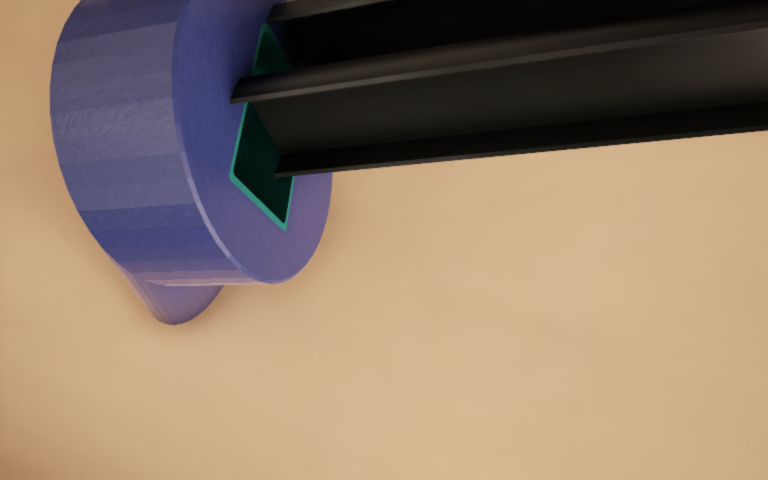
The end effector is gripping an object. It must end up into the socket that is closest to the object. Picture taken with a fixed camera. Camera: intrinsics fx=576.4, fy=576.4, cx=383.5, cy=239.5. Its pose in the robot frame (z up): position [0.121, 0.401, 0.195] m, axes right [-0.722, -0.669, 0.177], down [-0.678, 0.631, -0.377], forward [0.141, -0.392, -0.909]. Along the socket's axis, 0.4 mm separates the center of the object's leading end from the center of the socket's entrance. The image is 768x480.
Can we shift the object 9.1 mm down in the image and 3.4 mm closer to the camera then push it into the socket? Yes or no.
No. Turn the object 14° counterclockwise, as seen from its back end. Then make that move, and push it straight in.
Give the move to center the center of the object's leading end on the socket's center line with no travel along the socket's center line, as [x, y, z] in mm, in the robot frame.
[-6.8, 6.3, -2.8]
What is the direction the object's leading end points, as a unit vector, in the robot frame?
[0.69, 0.55, -0.47]
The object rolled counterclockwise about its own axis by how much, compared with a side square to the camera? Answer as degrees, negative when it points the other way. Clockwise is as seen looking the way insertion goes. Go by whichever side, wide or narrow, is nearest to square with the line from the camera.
35
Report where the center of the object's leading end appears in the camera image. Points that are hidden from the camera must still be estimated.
(276, 87)
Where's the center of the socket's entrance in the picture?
(274, 127)
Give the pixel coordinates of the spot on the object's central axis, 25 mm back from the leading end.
(375, 72)
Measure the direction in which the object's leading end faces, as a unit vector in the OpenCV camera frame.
[-0.95, 0.05, 0.31]
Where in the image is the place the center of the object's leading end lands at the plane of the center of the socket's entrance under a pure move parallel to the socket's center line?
(274, 87)
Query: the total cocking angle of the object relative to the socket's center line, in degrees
1
